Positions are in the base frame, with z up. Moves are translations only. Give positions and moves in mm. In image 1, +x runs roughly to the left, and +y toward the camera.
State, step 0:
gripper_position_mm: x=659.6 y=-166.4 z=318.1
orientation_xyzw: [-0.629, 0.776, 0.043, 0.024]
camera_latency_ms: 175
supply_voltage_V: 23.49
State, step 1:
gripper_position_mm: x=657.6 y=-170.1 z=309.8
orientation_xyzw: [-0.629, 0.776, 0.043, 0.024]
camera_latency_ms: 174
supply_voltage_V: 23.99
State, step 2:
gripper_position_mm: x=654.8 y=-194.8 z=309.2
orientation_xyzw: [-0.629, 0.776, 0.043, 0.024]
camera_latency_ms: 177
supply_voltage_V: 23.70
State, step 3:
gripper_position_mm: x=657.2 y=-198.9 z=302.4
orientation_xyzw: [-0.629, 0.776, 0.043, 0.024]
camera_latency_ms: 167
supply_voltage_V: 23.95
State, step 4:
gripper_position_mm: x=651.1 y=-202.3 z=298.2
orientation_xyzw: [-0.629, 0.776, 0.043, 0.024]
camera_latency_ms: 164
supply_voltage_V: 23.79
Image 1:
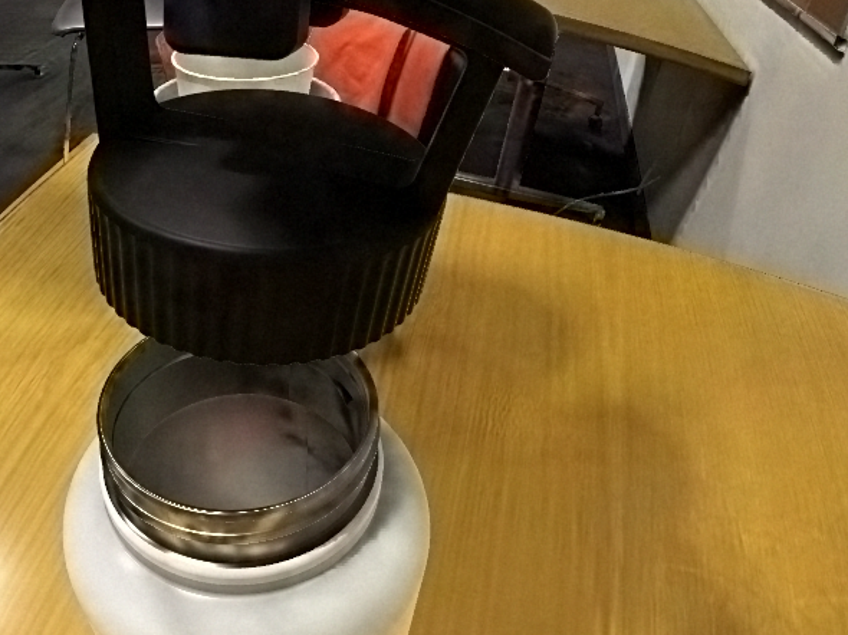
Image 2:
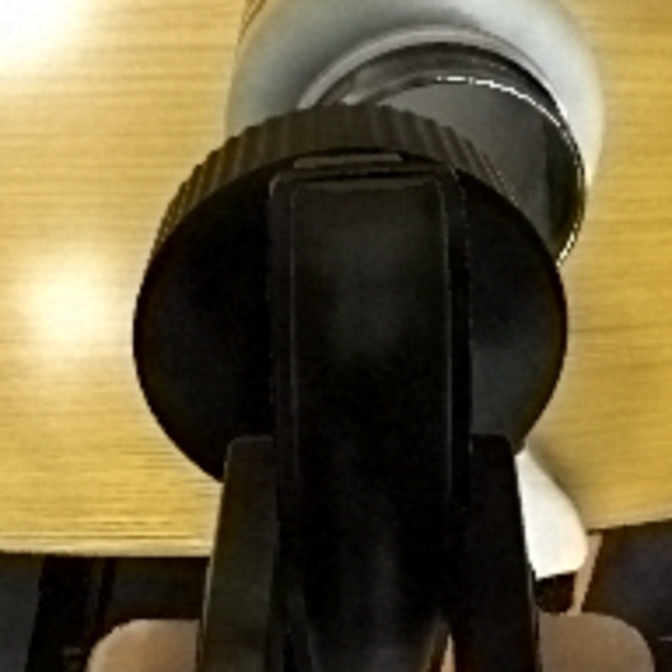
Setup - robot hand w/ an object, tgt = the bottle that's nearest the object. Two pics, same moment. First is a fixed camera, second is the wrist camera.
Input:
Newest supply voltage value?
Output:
23.79 V
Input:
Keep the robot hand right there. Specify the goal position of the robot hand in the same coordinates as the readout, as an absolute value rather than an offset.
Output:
x=651.1 y=-202.3 z=298.2
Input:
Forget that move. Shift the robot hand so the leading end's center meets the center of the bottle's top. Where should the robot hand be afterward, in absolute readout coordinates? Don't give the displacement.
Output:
x=653.5 y=-181.4 z=277.5
